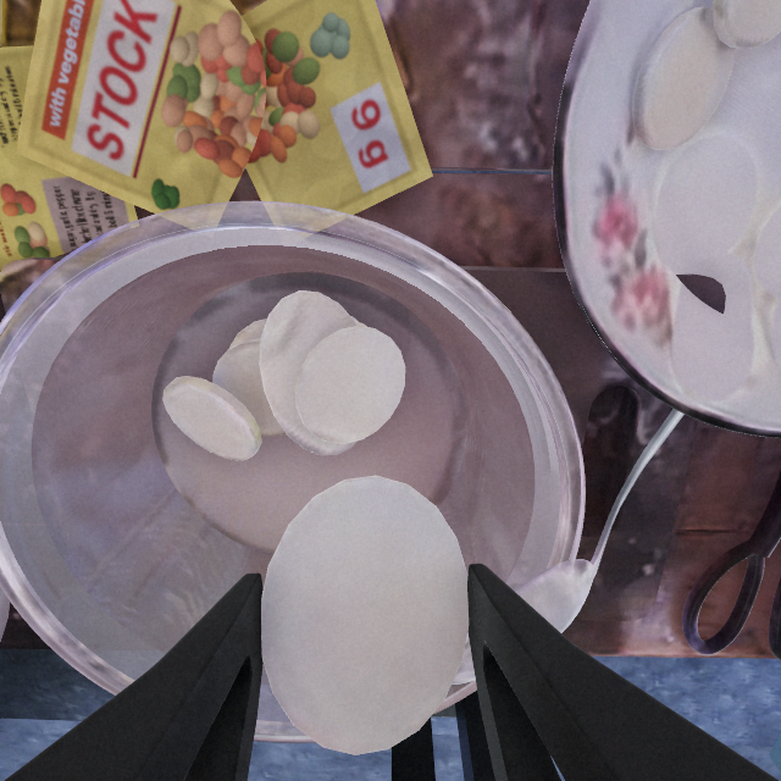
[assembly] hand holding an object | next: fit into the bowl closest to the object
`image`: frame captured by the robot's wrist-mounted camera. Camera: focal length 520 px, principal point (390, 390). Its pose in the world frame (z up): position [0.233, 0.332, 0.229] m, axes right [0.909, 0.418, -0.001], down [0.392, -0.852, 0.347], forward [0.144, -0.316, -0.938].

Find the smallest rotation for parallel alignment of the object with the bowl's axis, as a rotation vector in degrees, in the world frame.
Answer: [26, 4, 0]

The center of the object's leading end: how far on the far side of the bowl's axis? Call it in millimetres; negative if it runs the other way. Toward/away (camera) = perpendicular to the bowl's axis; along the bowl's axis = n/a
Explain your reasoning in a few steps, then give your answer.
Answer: Leading end at (365, 605), bowl at (277, 527)
Gap along the axis ≈ 41.9 mm
Pushed straight in, it lands at (372, 497)
Its miss has a component of 47.6 px to the near side
Scale that way ≈ 2.96 px/mm
Offset = 47.6 / 2.96 = 16.1 mm
So: -16.1

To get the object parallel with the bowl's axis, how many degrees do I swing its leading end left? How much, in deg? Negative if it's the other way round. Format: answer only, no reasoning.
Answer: -1

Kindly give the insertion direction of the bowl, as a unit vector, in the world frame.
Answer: [0.00, 0.00, -1.00]

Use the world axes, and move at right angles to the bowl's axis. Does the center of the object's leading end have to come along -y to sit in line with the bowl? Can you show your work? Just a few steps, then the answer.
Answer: Move right ≈ -24.9 mm, along [0.98, 0.21, 0.00]
Move to the far side ≈ 16.1 mm, along [0.21, -0.98, 0.00]
y: -24.9 × 0.21 + 16.1 × -0.98 = -21.0 mm
So: yes

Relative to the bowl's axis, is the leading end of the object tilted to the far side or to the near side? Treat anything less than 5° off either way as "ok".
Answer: far side

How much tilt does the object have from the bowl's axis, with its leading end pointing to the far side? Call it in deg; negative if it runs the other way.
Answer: 27
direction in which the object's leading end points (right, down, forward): [-0.12, 0.09, 0.99]
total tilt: 27°
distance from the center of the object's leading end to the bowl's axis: 29.7 mm
